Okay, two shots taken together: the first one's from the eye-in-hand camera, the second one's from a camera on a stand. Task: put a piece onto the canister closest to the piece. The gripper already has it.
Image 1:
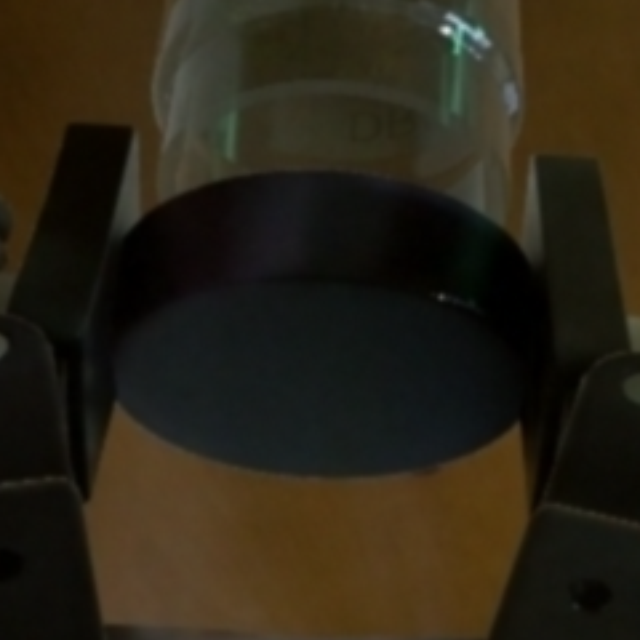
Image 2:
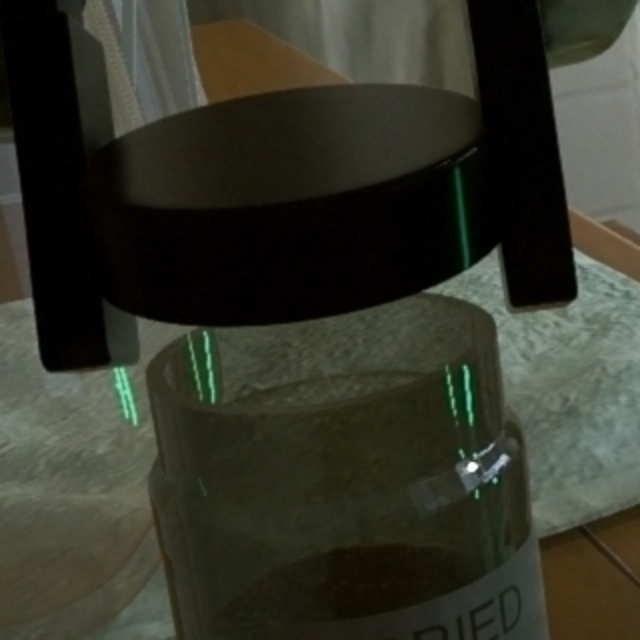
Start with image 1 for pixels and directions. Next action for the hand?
Swing the piece's tail end 3° nearer to the camera, pivoting on its leading end. Then slide it straight on.
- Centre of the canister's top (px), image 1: (334, 197)
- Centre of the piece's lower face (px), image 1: (325, 288)
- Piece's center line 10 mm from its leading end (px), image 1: (321, 371)
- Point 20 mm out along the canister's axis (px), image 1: (326, 352)
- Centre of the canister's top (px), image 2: (321, 347)
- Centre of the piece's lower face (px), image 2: (302, 247)
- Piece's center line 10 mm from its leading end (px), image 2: (288, 158)
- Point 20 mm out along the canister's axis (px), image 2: (296, 170)
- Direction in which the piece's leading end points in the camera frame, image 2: [0.12, 0.94, 0.33]
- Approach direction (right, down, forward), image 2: [0.11, 0.95, 0.28]
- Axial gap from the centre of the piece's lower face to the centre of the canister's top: 11.7 mm
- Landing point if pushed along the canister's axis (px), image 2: (317, 349)
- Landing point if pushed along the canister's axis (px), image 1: (330, 200)
